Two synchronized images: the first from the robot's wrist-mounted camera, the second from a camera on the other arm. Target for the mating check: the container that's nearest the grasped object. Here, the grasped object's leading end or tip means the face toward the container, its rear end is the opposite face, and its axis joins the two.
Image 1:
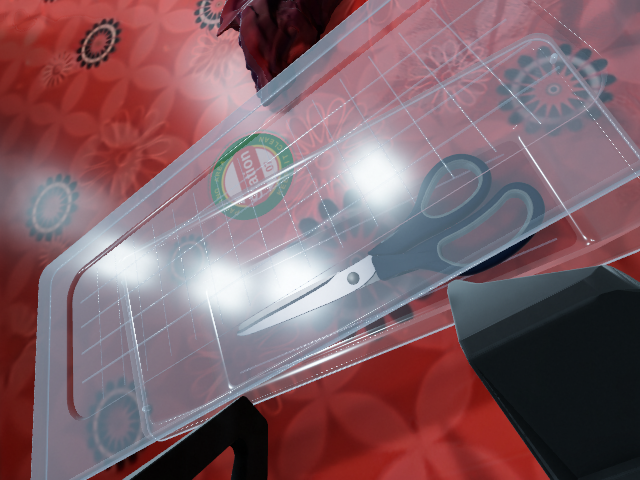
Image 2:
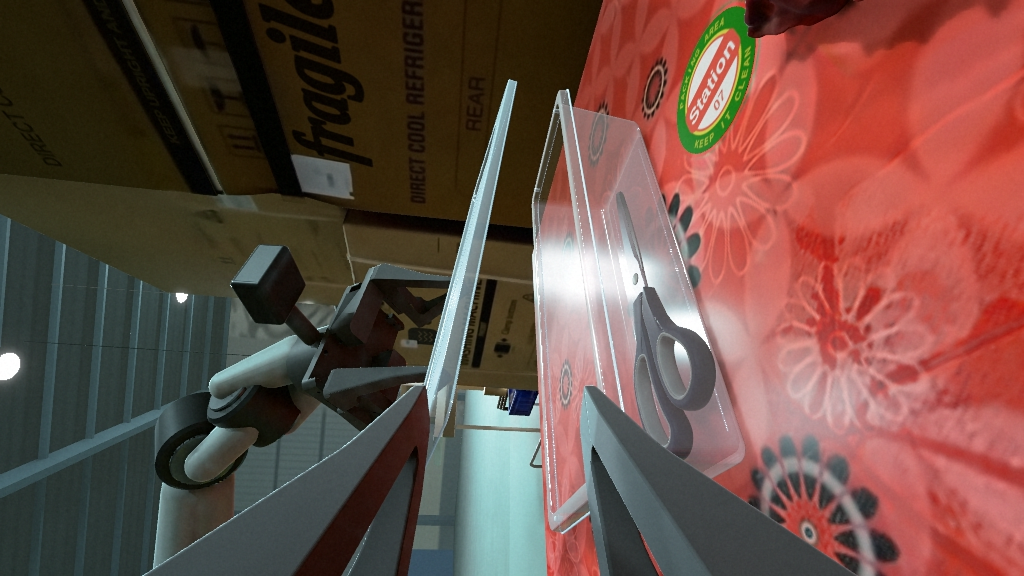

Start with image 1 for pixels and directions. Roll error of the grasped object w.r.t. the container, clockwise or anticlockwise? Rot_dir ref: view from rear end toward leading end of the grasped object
Anticlockwise
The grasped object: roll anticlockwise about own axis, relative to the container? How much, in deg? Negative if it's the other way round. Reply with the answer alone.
4
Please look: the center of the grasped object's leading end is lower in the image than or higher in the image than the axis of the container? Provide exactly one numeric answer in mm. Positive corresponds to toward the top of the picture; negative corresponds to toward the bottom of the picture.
-2
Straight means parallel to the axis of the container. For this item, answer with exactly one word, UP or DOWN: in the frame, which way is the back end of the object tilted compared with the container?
UP
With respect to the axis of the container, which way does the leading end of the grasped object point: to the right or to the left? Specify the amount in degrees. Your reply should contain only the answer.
Right, 10°
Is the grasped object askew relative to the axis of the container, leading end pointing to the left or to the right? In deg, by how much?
Right, 10°
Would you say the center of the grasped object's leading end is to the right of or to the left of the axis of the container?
Left
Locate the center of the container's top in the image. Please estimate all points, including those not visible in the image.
(333, 245)
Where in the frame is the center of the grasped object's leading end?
(264, 220)
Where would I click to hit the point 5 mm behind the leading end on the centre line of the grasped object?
(256, 215)
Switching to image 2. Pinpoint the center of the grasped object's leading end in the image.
(472, 253)
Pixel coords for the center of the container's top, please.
(554, 276)
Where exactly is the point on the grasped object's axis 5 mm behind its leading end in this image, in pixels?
(464, 251)
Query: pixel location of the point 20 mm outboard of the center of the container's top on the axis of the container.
(524, 274)
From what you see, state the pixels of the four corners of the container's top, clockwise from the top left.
(559, 84), (617, 476), (548, 534), (531, 201)
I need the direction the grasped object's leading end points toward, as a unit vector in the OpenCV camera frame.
[0.95, 0.27, 0.16]
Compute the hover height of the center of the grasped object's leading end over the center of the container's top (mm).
55 mm
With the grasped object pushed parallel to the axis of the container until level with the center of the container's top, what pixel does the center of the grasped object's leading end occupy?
(554, 261)
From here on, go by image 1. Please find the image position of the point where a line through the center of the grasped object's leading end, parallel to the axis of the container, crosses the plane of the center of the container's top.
(313, 250)
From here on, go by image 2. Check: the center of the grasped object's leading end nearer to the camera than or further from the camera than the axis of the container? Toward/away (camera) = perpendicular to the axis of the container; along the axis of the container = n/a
Further
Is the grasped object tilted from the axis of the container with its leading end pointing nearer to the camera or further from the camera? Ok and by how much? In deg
Further, 2°
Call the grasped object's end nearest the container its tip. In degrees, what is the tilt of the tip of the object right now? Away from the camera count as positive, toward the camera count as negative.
+2°
